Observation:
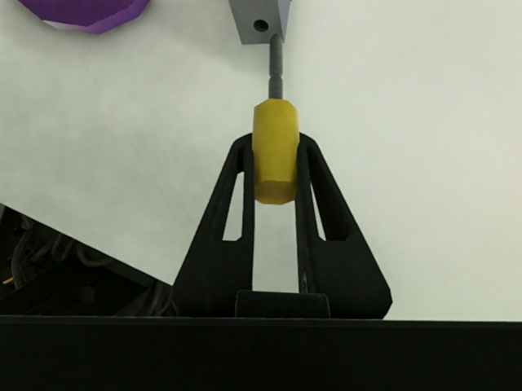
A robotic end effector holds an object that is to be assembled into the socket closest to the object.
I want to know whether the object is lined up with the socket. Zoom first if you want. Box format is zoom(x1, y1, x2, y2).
zoom(220, 0, 330, 110)
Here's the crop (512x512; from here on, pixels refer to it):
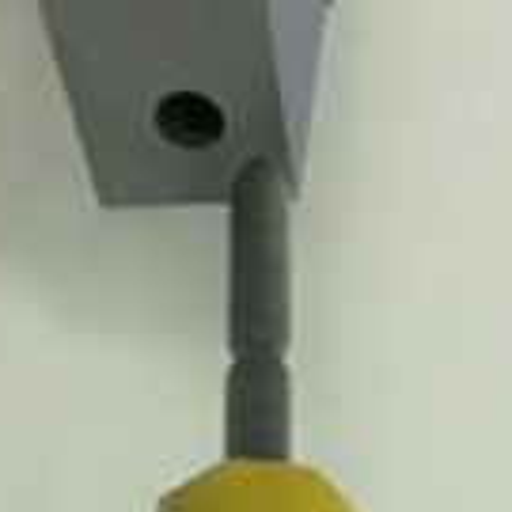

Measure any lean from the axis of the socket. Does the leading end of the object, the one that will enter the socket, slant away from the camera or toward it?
away

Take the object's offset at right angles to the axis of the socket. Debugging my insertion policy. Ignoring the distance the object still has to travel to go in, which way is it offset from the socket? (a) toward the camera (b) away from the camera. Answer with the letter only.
b

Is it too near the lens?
No

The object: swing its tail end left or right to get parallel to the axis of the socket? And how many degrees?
Left, 5°

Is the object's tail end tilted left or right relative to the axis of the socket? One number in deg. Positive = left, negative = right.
-5
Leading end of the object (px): (260, 170)
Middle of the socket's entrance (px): (189, 120)
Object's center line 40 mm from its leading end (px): (256, 467)
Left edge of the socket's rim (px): (154, 114)
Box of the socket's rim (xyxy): [154, 91, 224, 149]
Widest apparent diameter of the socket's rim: 71 px
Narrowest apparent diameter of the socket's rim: 56 px
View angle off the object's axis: 35°
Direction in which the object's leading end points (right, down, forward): [0.03, -0.88, 0.48]
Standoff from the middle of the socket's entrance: 2.9 mm
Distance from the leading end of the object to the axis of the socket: 7.8 mm
